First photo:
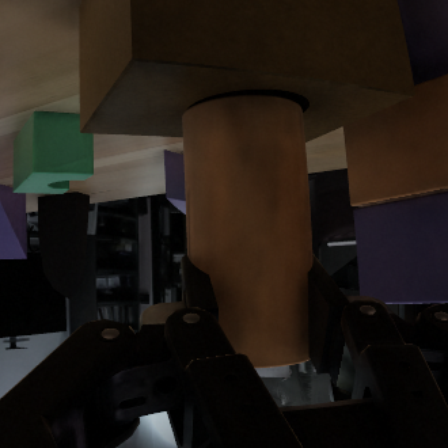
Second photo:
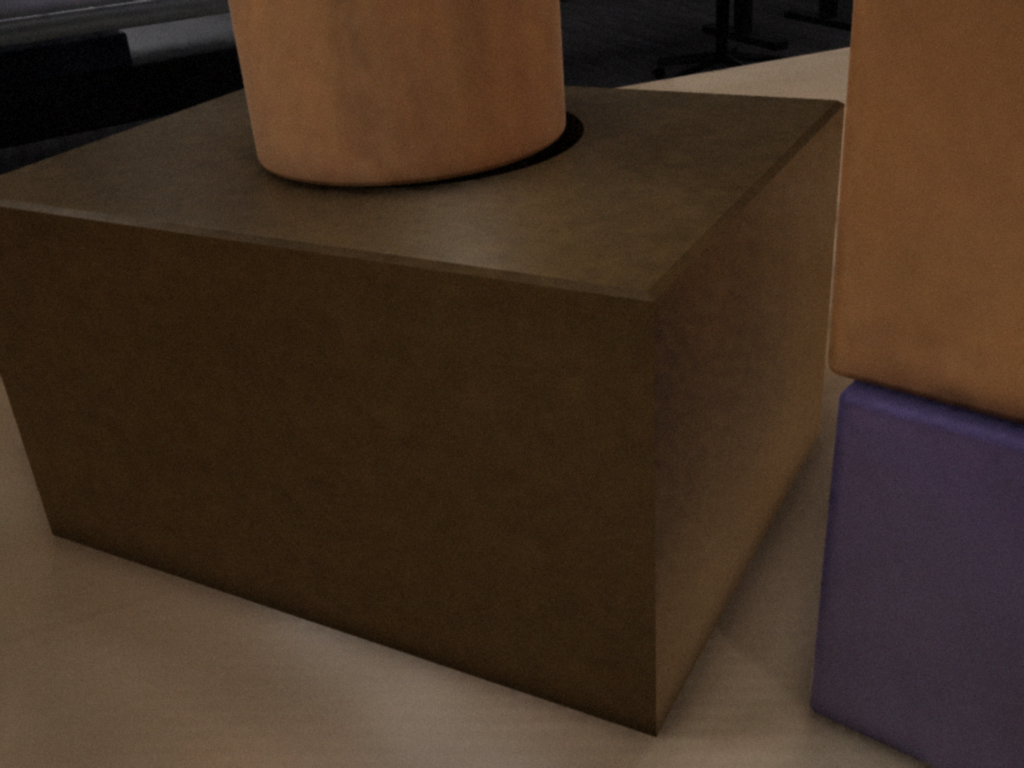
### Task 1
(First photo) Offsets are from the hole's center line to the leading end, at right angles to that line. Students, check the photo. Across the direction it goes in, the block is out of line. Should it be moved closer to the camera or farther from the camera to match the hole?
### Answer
Closer
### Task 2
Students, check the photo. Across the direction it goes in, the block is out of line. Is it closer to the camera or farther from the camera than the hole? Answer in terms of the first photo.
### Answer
Farther
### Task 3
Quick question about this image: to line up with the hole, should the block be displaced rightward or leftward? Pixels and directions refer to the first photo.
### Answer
It should be displaced rightward.
